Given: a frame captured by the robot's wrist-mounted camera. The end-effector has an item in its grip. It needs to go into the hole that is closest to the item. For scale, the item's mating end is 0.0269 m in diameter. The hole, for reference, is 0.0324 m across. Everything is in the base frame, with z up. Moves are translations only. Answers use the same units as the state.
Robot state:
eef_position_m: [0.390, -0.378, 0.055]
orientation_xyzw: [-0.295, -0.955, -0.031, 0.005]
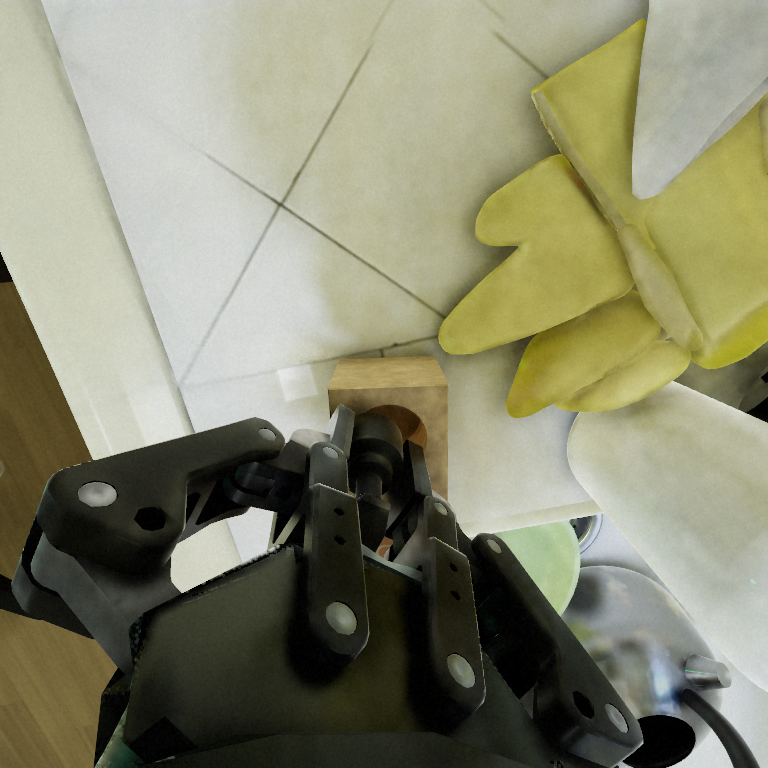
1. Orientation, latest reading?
[-0.295, -0.955, -0.031, 0.005]
